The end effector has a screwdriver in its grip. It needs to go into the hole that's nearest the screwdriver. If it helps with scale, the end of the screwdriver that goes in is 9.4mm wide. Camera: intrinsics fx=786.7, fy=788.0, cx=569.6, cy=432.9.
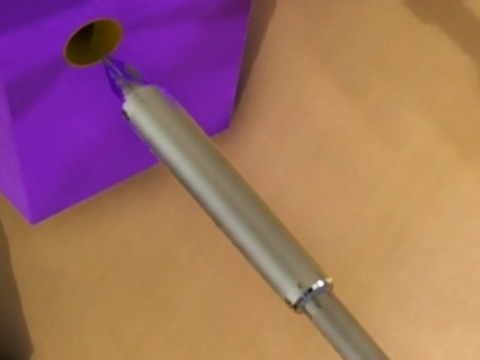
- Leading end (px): [103, 57]
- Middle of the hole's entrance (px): [93, 42]
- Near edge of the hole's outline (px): [80, 28]
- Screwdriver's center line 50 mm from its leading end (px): [285, 266]
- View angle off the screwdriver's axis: 53°
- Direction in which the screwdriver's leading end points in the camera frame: [-0.66, -0.75, 0.00]
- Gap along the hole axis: 4.6 mm
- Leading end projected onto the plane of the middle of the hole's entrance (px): [84, 35]
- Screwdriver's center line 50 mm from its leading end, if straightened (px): [296, 273]
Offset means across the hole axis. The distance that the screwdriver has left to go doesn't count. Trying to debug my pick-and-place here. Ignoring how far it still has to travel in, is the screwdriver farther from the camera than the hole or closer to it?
Closer
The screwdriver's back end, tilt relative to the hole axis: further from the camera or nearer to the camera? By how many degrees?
Nearer, 8°
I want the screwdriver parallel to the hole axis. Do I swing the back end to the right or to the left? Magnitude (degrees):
Right, 1°
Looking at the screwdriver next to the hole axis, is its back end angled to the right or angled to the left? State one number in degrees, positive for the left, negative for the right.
+1
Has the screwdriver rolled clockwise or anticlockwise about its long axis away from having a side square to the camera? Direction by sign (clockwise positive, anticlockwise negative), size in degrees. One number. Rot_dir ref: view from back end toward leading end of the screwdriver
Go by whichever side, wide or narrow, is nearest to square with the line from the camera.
+24
